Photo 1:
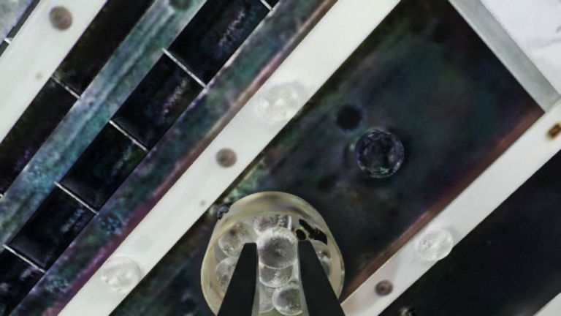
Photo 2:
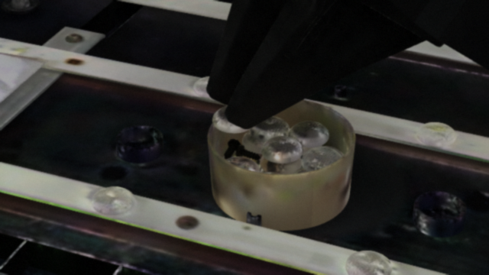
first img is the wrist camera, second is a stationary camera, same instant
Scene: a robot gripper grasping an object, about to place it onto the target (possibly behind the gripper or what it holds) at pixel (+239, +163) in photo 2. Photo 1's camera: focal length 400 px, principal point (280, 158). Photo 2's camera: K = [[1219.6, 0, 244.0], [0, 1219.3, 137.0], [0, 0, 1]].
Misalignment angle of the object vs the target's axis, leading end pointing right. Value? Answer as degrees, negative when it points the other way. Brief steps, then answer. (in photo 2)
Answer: Leading end at (234, 122)
10 mm back along its center line: (234, 98)
If it were straight, that would be at (234, 98)
The difference has a component of 0.2 px left
At about 2.79 px/mm, that's 0.2 / 2.79 = 0.1 mm
Its tail end leans asin(0.1 / 10) = 1° that way, so its leading end points right
So: 1
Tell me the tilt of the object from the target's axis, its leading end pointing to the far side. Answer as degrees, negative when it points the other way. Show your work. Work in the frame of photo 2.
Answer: If it were straight, the object would be seen about 59° from end-on
It's seen about 58° from end-on
Its tail end leans 59 - 58 = 1° to the near side, so its leading end points to the far side
So: 1
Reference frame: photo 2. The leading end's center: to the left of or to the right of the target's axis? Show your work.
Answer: Leading end at (234, 122), target at (239, 163)
Gap along the axis ≈ 17.9 mm
Pushed straight on, it lands at (233, 163)
Its miss has a component of 5.8 px left
Scale that way ≈ 2.7 px/mm
Offset = 5.8 / 2.7 = 2.1 mm
So: Left
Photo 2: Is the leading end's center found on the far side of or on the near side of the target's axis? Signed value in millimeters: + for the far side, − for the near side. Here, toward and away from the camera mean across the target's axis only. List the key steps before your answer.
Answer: Photo 2: leading end at (234, 122), target at (239, 163)
Photo 1: leading end at (277, 246), target at (272, 228)
Let g be the gap along the axis, d the offset away from photo 2's camera, and s the offset to the right in photo 2
s ≈ -2.1 mm
In photo 2 it looks 15.1 mm out along the axis: 0.84 g + 0.55 d = 15.1
In photo 1 it looks 1.1 mm across the axis (right is positive): 0.91 d - 0.41 s = 1.1
Solving: g = 17.8 mm, d = 0.3 mm
So: 0.3
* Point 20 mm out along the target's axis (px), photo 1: (274, 254)
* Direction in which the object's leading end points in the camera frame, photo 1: [-0.04, -0.28, 0.96]
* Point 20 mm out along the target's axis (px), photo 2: (240, 117)
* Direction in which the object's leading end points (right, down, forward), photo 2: [0.00, 0.84, 0.54]
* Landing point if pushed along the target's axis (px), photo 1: (275, 223)
